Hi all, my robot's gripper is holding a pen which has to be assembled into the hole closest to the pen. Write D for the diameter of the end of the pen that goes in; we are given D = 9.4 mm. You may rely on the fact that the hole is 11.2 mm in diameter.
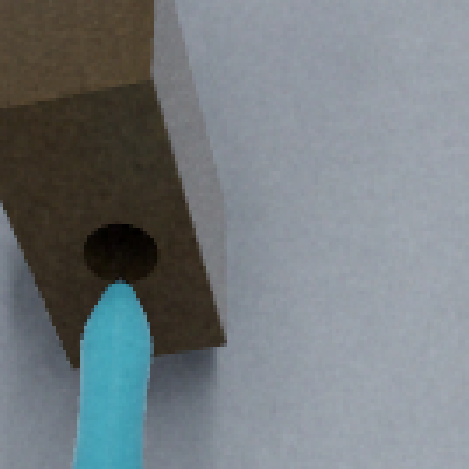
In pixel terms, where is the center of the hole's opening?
(121, 253)

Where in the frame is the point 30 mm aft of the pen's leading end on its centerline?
(111, 415)

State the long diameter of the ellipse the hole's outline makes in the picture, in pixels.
76 px

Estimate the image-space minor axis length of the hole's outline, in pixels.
59 px

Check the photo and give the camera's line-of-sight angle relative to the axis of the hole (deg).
40.0°

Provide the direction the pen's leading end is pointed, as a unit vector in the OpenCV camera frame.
[-0.02, -0.73, 0.68]

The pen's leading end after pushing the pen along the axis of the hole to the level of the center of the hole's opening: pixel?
(123, 243)

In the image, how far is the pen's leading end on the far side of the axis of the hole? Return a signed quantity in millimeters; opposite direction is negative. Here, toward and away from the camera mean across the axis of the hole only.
-2

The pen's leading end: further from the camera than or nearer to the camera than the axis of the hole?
Nearer

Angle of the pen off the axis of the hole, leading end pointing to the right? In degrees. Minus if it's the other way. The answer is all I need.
0.2

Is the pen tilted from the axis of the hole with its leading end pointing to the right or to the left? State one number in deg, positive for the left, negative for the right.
-0.2

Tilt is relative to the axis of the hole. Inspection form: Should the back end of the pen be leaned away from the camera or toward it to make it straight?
The back end should be leaned 4.0° away from the camera.

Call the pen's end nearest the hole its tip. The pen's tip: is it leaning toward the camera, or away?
away
